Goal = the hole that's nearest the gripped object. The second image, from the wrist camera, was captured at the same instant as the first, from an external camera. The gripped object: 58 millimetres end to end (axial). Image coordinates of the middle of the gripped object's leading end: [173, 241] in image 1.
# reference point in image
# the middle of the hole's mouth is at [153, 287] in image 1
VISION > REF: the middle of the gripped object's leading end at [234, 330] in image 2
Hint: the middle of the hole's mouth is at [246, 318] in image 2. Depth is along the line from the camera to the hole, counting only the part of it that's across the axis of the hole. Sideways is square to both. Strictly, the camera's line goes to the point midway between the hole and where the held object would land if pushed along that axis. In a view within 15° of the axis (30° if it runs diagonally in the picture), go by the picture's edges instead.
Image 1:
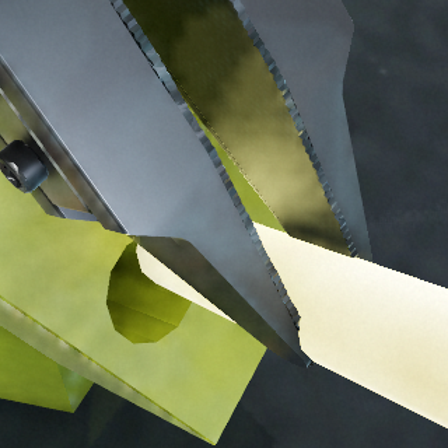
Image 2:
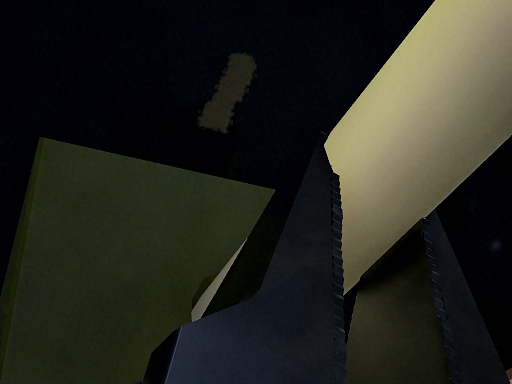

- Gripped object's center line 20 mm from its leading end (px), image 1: [260, 278]
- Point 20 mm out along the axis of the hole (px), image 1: [239, 317]
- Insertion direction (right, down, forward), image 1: [-0.66, -0.14, 0.74]
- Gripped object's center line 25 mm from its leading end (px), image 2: [331, 224]
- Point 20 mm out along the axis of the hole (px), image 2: [301, 241]
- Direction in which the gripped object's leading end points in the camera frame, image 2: [-0.48, 0.65, 0.59]
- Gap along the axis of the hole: 7 mm
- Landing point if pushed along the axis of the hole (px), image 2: [217, 355]
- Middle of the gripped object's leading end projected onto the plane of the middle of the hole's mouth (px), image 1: [144, 233]
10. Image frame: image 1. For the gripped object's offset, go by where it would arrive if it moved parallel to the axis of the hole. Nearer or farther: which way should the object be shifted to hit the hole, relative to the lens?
Farther
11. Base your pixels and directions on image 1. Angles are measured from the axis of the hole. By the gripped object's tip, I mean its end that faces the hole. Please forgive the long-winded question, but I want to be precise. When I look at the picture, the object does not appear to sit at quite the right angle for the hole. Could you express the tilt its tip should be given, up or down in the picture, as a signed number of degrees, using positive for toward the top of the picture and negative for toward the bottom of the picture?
-5°
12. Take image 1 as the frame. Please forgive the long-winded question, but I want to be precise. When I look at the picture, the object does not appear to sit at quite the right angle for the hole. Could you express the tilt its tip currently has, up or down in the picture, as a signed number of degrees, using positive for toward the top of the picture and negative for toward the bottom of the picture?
+5°
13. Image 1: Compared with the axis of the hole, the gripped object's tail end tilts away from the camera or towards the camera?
Towards
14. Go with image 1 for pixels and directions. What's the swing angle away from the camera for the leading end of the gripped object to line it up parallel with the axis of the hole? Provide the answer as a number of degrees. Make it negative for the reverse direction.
-2
